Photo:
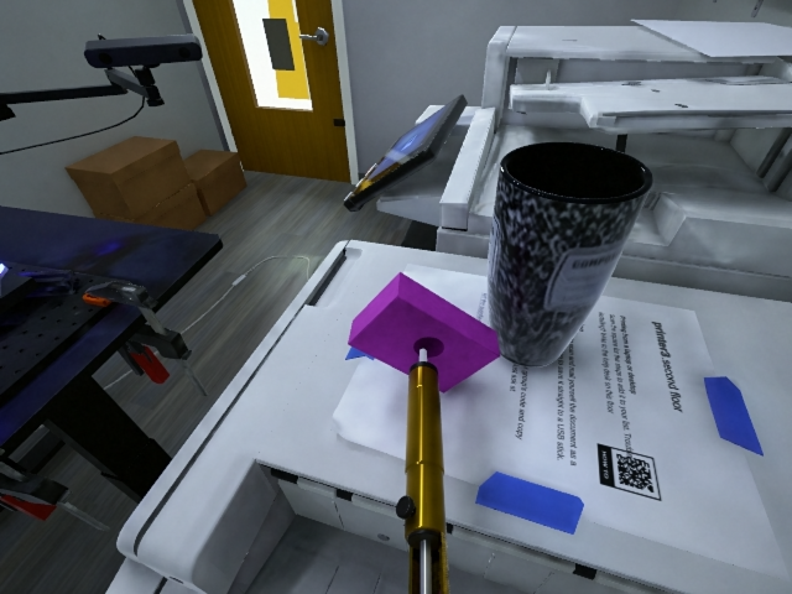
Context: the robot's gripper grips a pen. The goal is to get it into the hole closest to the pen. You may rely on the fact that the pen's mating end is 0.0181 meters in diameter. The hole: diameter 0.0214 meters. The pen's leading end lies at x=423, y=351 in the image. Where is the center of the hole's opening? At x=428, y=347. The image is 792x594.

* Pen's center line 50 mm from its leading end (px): x=423, y=408
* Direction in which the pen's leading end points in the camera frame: [0.05, -0.54, 0.84]
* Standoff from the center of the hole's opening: 3 mm
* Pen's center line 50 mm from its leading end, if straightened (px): x=421, y=416
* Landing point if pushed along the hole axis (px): x=423, y=347
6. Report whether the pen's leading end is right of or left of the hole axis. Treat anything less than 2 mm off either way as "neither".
Left
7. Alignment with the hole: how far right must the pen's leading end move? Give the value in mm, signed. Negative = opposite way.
4
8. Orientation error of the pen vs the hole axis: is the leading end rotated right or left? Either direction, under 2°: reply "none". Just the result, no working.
none
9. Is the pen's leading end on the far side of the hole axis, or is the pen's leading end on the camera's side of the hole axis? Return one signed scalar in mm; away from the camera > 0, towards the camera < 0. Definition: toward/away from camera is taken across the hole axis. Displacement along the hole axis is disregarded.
1
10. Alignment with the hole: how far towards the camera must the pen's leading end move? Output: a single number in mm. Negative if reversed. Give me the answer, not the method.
1
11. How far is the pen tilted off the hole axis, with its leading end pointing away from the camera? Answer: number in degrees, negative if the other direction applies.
9
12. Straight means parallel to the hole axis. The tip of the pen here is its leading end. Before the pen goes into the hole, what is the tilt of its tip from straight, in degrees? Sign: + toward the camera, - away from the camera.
-9°
